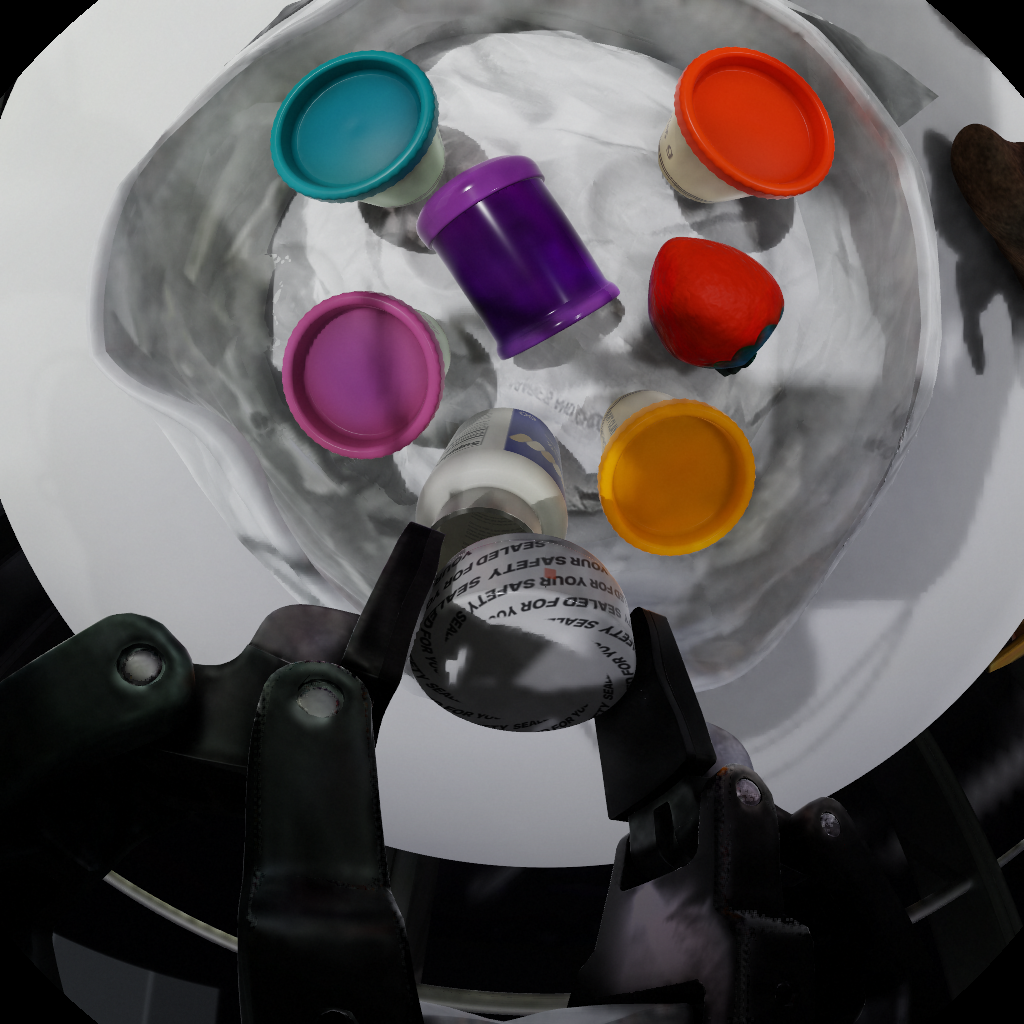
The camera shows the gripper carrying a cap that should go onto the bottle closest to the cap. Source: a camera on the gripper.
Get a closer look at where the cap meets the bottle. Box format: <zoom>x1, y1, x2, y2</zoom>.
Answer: <zoom>400, 390, 740, 730</zoom>
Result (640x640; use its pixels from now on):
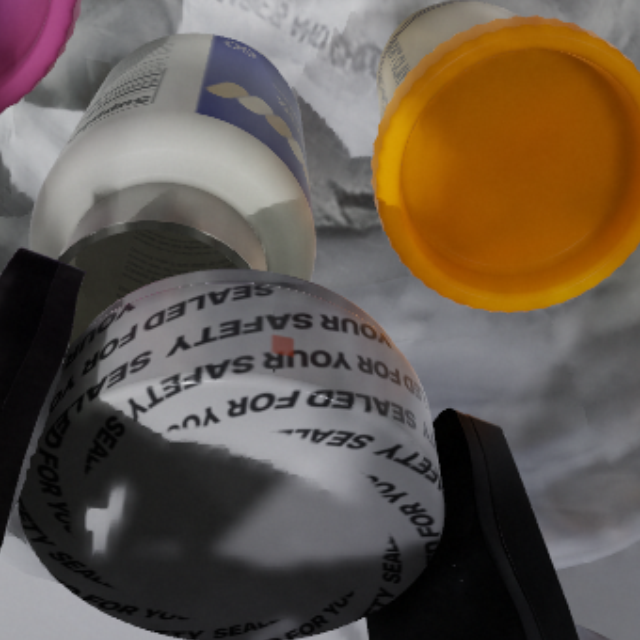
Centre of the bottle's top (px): [154, 329]
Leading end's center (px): [236, 410]
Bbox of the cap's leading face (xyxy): [64, 265, 410, 519]

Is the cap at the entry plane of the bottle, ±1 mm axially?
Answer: No
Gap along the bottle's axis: 26.4 mm
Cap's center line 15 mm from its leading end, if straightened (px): [231, 509]
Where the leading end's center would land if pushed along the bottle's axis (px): [242, 285]

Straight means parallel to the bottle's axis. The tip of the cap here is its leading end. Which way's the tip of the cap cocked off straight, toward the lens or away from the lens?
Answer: Toward

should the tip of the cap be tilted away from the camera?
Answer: yes

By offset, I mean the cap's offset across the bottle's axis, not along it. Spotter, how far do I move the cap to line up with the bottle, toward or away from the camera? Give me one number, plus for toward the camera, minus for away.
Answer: -8.6 mm

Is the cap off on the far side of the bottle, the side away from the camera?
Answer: No
